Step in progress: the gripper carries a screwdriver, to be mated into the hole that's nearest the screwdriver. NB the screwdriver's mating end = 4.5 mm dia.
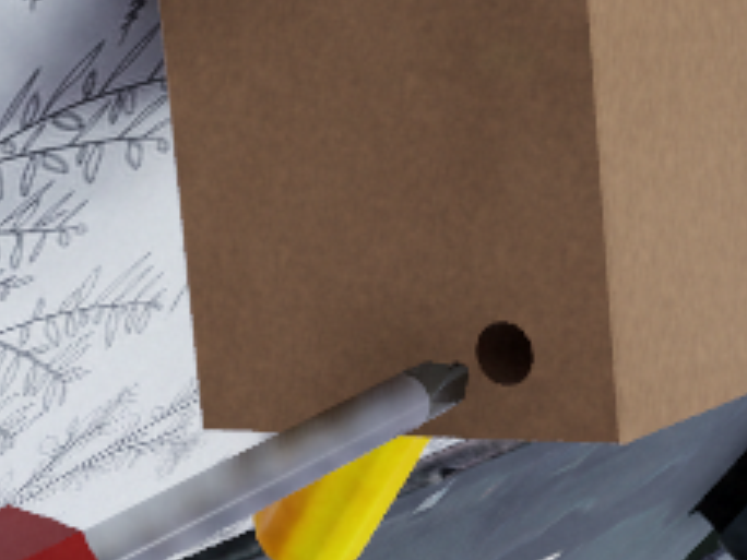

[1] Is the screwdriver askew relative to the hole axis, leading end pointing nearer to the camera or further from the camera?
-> further
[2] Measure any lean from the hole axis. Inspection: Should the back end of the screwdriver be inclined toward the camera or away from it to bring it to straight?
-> The back end should be inclined 2.3° away from the camera.
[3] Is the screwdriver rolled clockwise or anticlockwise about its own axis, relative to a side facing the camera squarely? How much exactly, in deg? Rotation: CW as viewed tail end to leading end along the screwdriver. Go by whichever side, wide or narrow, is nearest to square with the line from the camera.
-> clockwise, 23.7 degrees
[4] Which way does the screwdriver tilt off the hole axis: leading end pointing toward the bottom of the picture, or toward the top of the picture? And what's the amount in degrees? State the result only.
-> up, 4.6 degrees
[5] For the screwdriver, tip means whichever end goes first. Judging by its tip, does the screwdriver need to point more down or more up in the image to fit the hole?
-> down
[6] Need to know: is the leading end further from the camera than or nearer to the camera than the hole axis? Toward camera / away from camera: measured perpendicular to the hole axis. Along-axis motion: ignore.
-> nearer
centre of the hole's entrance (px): (504, 353)
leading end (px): (463, 371)
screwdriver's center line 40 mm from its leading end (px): (196, 508)
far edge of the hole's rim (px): (478, 362)
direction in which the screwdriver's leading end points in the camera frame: [0.61, -0.29, 0.74]
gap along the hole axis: 9.5 mm
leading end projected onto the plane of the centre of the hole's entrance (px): (523, 351)
